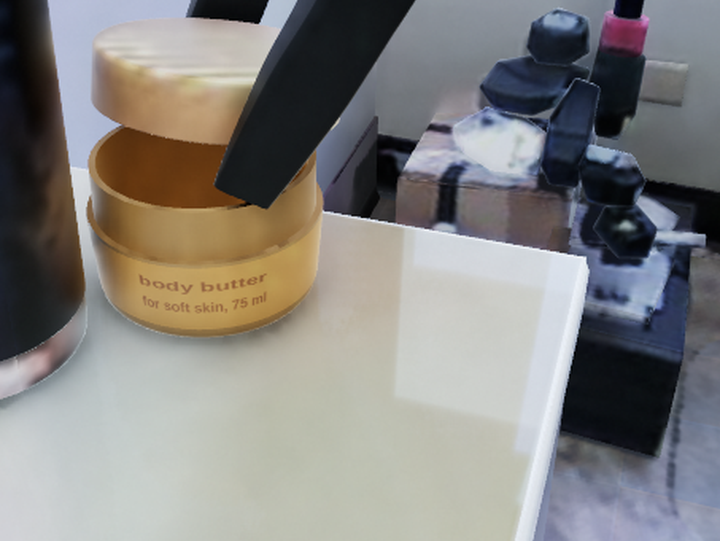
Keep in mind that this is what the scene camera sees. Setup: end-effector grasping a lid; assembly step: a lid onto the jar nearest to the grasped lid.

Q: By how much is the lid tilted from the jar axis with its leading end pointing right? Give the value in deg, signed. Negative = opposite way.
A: -7
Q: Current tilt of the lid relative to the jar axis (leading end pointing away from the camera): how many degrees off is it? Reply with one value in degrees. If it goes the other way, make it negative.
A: -8
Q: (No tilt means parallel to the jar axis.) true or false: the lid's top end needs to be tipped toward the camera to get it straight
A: true
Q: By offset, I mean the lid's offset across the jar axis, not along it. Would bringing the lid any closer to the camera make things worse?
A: No
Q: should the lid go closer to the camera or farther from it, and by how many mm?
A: closer to the camera, 10.7 mm
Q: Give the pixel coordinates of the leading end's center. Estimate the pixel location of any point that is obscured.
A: (216, 104)
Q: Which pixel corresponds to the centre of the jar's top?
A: (202, 154)
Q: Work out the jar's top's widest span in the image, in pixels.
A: 229 px
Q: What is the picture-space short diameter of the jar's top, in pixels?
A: 106 px
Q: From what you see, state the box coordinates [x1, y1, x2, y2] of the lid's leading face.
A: [91, 70, 338, 146]
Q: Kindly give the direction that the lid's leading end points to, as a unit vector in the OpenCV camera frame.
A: [-0.11, 0.92, 0.39]
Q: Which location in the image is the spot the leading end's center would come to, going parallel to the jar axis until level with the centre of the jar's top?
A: (218, 137)
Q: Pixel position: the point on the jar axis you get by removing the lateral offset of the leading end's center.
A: (201, 121)
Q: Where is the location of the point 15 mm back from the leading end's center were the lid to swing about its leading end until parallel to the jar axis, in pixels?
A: (214, 56)
